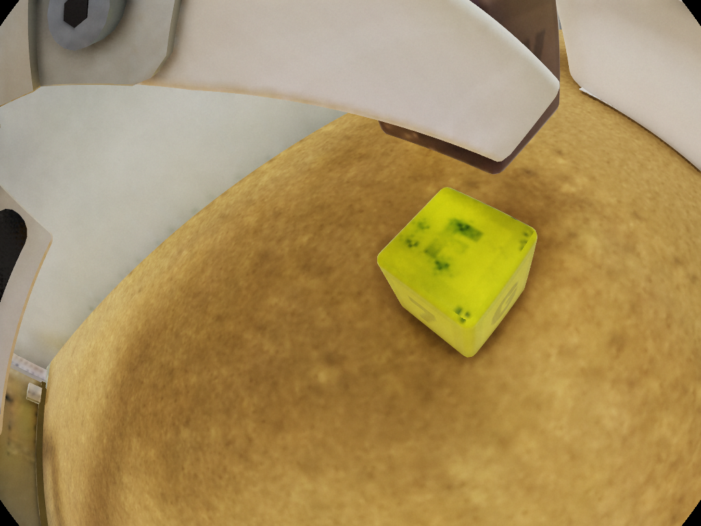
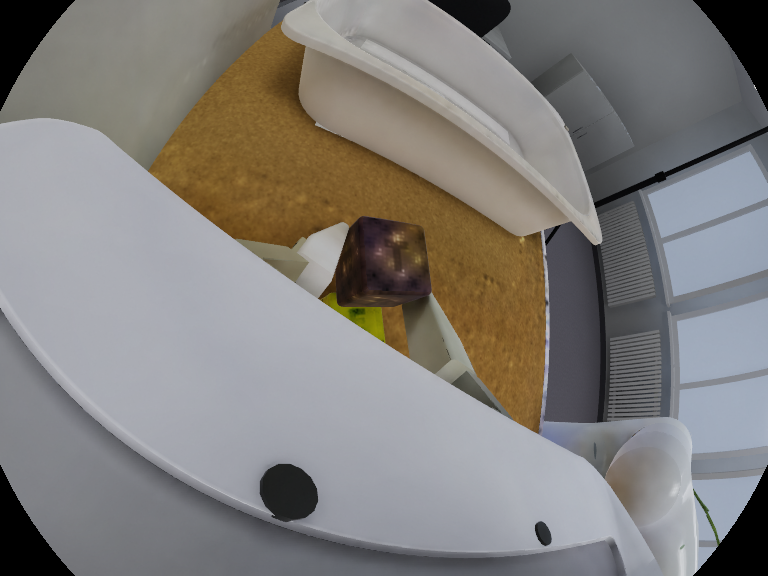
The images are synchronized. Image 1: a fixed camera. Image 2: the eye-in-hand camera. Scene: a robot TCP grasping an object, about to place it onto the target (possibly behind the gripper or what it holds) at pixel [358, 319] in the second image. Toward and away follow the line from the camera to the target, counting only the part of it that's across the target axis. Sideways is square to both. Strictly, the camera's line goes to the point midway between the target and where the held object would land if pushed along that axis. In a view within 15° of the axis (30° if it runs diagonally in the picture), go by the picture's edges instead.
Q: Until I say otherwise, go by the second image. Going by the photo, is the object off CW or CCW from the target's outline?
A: It's off 2° CW.

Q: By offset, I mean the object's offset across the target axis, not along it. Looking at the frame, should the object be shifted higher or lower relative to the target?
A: Lower
